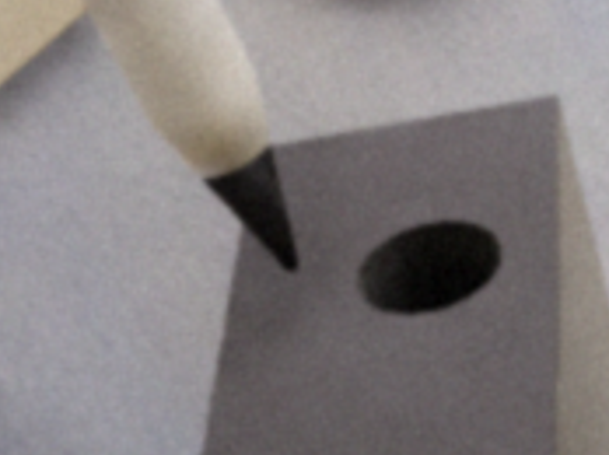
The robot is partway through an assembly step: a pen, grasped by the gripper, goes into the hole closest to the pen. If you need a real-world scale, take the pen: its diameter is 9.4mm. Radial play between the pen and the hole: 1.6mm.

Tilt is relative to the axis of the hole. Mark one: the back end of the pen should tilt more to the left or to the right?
right
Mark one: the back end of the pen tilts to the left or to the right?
left
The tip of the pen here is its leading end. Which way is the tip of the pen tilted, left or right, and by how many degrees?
Right, 8.6 degrees
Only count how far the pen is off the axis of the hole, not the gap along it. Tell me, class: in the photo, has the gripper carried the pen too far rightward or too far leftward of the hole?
It has carried it too far leftward.
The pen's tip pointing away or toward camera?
toward
